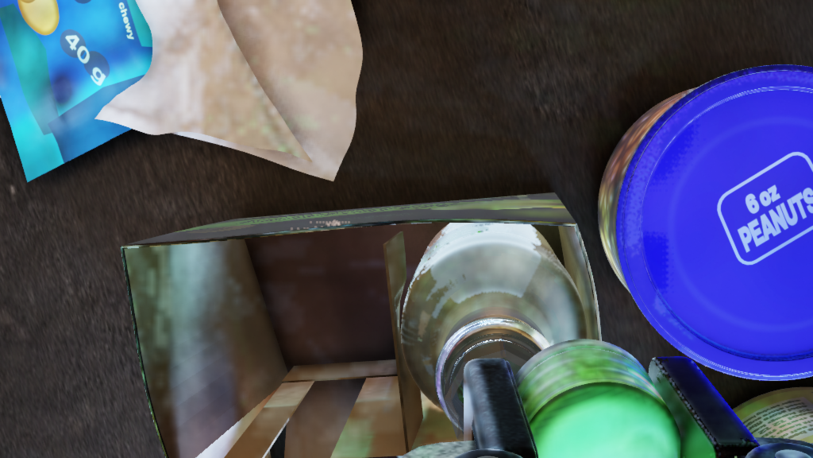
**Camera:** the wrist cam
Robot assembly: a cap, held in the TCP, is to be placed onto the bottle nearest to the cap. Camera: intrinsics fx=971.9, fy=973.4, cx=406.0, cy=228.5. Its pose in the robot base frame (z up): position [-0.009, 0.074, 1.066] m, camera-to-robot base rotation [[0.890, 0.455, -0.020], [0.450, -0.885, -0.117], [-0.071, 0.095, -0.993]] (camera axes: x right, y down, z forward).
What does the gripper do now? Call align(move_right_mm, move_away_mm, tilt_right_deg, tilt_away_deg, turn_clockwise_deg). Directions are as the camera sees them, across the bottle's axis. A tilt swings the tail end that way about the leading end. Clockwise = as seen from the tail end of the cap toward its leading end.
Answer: align(-13.6, 0.3, -2, -10, 0)

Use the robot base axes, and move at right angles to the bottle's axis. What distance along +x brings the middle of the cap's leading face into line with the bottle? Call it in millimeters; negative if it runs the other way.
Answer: -10.2

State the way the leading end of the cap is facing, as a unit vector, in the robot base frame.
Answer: [-0.14, 0.11, -0.98]

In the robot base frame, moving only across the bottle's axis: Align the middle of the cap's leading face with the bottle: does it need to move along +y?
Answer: no

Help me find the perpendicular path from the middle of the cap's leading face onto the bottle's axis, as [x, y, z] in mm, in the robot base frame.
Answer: [-10.2, -9.0, 0.0]

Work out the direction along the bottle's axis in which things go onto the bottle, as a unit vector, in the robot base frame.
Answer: [0.00, 0.00, -1.00]
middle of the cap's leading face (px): (579, 408)
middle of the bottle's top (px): (499, 404)
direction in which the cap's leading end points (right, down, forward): [-0.01, -0.26, 0.97]
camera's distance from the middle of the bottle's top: 18.4 cm
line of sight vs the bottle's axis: 16 deg
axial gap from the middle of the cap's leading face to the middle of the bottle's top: 14.1 mm
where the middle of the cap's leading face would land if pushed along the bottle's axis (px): (571, 387)
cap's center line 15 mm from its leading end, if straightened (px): (590, 436)
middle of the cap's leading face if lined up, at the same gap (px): (501, 427)
